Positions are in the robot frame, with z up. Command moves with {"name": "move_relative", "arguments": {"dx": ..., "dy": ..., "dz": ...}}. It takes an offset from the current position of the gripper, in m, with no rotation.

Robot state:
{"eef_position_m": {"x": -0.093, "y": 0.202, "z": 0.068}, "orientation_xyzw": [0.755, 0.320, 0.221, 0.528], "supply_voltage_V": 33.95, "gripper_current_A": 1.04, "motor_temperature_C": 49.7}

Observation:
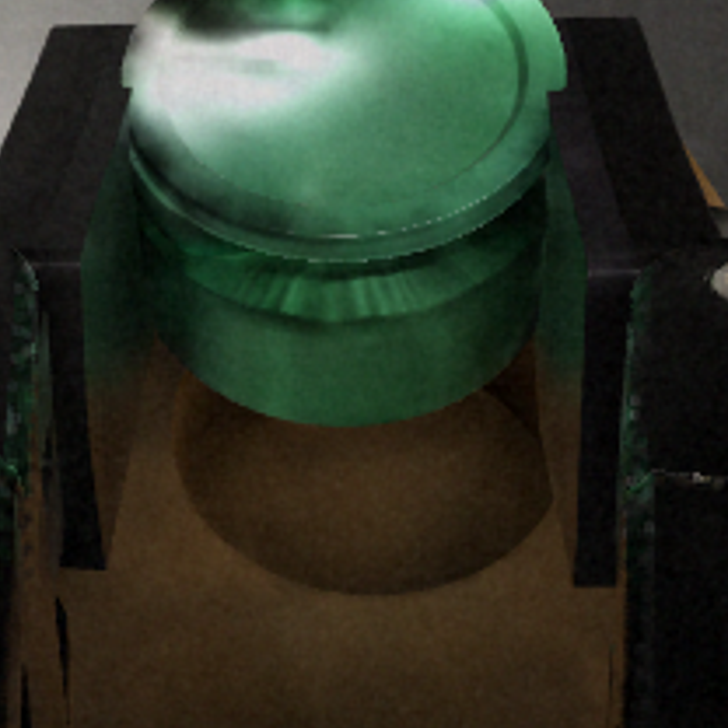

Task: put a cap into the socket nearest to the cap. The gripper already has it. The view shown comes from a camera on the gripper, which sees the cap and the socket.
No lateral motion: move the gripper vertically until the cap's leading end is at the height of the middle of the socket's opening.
{"name": "move_relative", "arguments": {"dx": 0.000, "dy": 0.000, "dz": -0.023}}
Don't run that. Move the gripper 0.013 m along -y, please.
{"name": "move_relative", "arguments": {"dx": 0.000, "dy": -0.013, "dz": 0.000}}
